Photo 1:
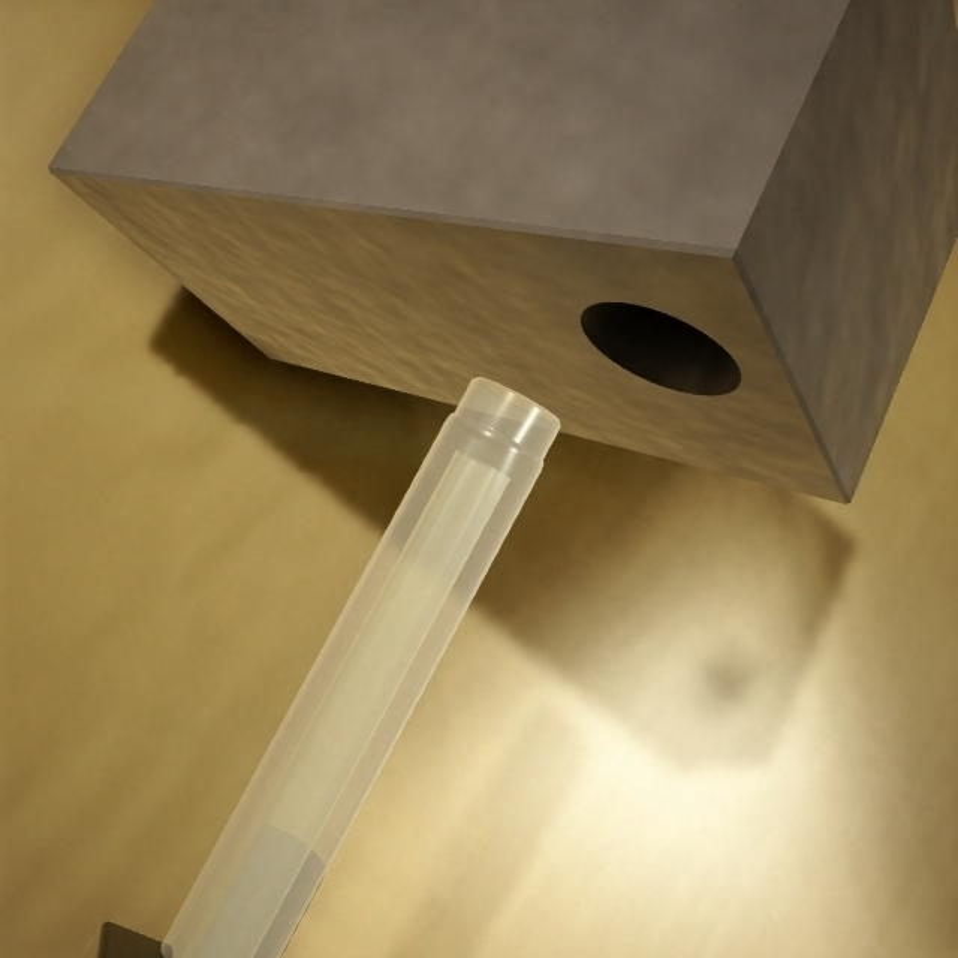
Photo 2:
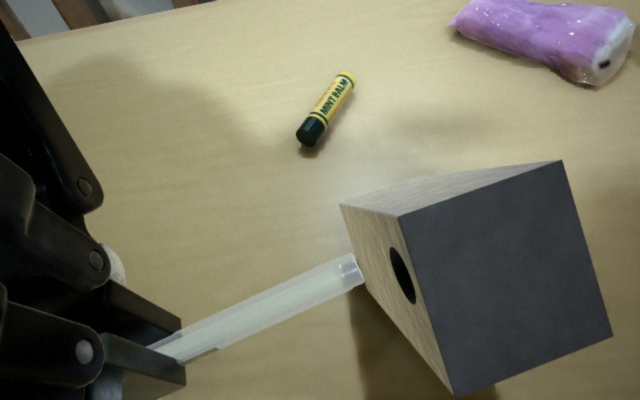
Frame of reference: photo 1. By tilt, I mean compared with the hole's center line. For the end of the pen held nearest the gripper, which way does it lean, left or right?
left
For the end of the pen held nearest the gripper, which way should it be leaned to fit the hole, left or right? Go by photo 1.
right
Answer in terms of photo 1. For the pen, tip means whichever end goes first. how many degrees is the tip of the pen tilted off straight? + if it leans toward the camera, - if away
+10.5°
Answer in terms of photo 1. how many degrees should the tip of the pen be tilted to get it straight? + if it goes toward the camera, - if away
-10.5°
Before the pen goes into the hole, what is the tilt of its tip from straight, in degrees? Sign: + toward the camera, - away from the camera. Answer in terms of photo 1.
+10.5°
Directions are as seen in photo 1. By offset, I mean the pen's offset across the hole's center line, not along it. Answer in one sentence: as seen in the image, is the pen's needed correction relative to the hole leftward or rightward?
Its needed correction is rightward.
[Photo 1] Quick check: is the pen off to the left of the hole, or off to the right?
It's off to the left.
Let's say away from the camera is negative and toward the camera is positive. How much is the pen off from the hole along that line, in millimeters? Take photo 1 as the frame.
-2 mm
